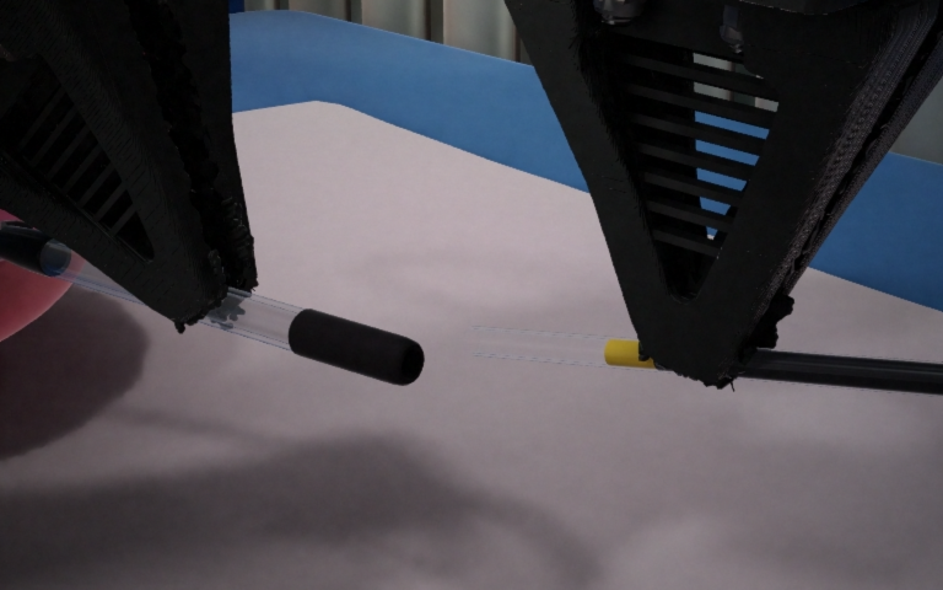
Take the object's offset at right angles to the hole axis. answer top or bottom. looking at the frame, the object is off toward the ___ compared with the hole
top

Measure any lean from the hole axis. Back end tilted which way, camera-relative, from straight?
Toward the camera.

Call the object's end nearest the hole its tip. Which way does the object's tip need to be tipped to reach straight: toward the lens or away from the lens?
Toward the lens, by 4°.

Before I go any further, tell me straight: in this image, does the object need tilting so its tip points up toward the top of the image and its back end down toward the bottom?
Yes

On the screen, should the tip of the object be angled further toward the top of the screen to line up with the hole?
Yes
